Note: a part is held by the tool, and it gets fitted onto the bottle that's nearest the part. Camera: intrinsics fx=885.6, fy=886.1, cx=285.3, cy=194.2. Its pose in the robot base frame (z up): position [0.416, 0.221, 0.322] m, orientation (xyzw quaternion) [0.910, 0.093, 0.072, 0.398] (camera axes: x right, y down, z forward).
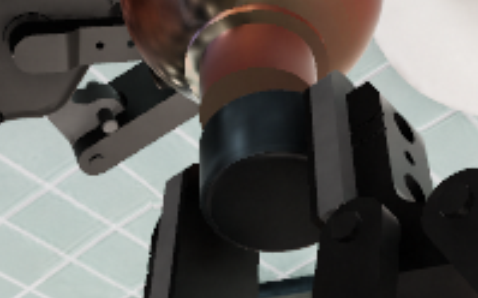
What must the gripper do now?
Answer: Move the part 2.6 mm left and 2.9 mm towards the camera. Then guide it straight on.
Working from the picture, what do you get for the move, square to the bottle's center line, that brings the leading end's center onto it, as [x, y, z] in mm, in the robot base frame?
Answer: [-3.3, 2.2, 0.0]
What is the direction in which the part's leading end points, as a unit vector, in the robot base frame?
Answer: [-0.01, 0.00, -1.00]
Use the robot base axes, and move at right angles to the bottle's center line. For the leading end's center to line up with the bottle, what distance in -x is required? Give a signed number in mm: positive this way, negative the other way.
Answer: 3.3
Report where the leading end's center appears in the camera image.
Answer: x=274, y=146
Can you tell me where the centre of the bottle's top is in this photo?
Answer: x=259, y=114
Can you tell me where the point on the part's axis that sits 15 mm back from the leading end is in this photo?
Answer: x=279, y=201
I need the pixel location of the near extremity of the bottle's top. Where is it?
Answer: x=256, y=66
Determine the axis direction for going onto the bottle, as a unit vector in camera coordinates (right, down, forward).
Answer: [-0.06, -0.74, 0.67]
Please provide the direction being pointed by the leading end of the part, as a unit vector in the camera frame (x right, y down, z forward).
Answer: [-0.07, -0.74, 0.67]
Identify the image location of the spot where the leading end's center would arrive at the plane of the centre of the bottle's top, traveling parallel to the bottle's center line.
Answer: x=273, y=124
